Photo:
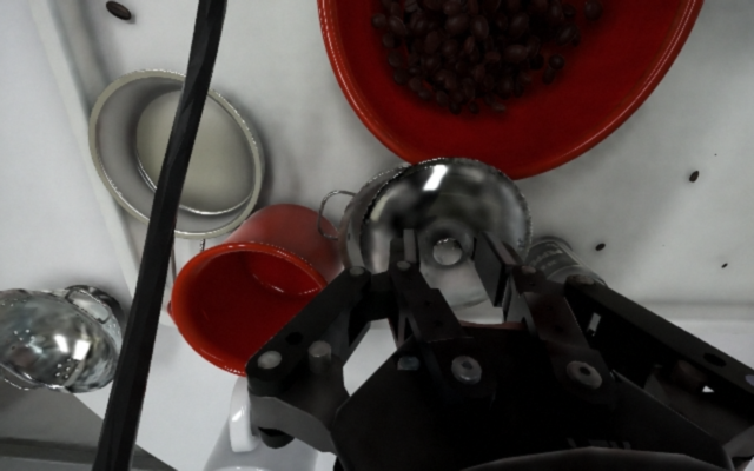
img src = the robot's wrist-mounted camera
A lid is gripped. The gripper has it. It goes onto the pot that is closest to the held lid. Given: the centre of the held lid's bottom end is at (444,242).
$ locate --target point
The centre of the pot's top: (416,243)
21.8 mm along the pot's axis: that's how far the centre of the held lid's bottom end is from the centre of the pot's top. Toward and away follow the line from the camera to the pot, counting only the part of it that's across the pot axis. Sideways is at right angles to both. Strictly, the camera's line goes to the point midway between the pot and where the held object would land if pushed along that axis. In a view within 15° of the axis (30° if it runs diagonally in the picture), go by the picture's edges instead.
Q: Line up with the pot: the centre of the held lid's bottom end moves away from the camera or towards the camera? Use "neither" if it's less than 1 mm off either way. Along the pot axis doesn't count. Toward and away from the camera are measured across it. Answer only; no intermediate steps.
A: away

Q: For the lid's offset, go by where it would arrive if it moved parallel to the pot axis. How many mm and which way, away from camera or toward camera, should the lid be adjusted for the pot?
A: 6 mm away from the camera.

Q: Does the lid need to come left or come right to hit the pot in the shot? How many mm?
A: Left, 15 mm
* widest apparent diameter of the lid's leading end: 174 px
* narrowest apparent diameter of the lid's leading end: 152 px
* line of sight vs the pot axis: 26°
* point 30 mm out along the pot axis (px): (422,267)
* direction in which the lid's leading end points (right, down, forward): [0.03, -0.41, 0.91]
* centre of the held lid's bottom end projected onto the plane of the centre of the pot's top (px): (437,227)
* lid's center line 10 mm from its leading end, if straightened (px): (447,250)
